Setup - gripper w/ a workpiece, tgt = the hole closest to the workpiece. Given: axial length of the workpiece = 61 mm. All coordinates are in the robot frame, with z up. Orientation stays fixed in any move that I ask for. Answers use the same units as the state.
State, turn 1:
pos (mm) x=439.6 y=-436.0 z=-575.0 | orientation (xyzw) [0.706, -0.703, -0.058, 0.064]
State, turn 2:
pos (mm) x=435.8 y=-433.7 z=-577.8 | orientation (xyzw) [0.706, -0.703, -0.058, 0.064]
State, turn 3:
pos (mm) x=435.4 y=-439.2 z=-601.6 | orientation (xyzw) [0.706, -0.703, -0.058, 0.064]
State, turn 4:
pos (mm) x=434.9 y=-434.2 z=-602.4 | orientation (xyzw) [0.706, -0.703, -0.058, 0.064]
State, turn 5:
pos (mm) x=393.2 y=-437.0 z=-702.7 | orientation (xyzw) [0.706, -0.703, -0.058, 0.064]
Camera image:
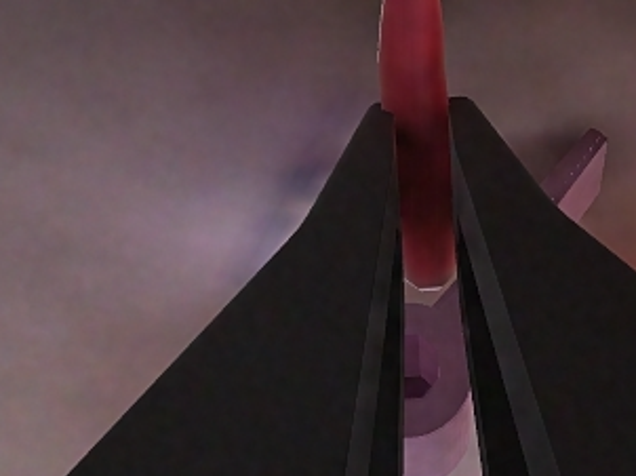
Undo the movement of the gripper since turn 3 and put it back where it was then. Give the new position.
x=435.4 y=-439.2 z=-601.6
